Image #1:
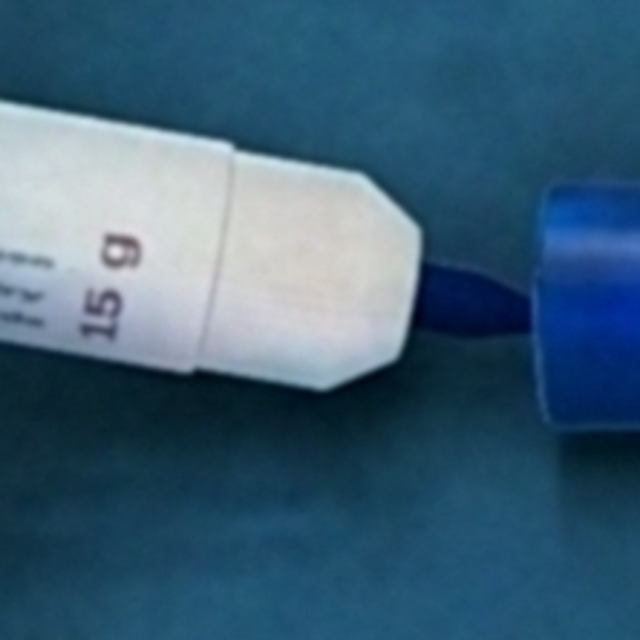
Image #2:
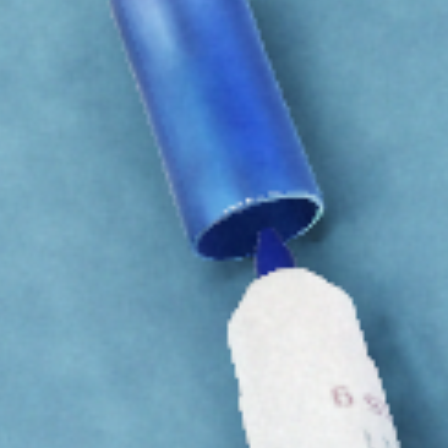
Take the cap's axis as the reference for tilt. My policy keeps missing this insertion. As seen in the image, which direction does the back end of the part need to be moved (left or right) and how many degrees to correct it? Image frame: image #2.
Right, 4 degrees
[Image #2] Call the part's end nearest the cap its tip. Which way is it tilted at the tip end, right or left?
right
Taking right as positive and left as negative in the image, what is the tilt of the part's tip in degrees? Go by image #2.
4°
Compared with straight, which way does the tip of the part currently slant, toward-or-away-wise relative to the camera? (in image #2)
Away from the camera
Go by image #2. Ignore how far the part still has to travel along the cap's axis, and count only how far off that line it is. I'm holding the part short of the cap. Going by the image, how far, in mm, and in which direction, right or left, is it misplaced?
0.7 mm, right
